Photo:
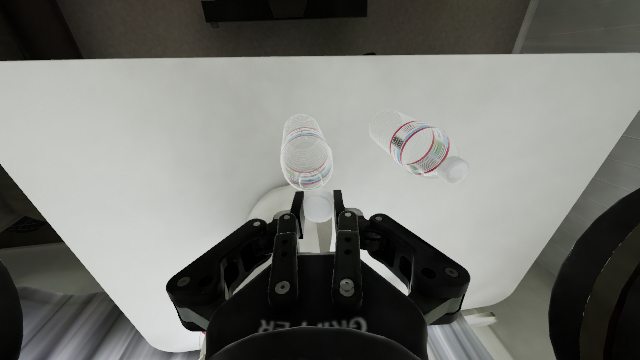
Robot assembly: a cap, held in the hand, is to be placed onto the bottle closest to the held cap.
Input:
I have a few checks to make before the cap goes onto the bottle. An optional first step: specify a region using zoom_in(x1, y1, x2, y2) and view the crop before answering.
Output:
zoom_in(260, 140, 360, 240)
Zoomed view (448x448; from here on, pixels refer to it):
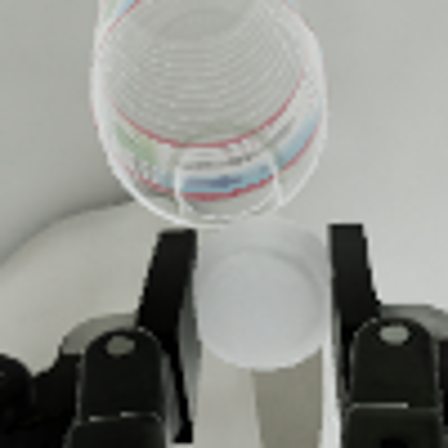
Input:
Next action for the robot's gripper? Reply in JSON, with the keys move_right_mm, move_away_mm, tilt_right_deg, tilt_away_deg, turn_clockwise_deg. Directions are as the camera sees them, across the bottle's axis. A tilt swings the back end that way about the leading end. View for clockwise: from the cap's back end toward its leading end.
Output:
{"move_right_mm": -3.5, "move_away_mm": -2.7, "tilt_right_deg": 6, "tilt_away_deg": 5, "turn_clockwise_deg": 0}
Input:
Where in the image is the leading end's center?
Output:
(263, 278)
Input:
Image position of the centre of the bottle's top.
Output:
(230, 201)
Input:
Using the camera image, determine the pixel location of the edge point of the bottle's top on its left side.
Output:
(179, 212)
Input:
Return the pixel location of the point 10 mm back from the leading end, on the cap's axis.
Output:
(263, 307)
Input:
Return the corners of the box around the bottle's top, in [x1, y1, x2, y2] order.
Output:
[179, 156, 280, 244]
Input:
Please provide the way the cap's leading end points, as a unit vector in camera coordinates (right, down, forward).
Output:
[0.00, -0.42, 0.91]
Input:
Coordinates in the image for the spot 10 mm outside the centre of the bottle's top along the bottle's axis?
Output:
(234, 225)
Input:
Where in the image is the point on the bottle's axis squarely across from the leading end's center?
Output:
(243, 271)
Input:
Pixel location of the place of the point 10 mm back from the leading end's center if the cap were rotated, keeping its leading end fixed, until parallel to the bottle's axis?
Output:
(270, 309)
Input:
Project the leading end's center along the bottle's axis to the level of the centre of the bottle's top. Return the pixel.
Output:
(248, 209)
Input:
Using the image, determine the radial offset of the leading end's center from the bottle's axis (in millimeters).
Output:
4.5 mm
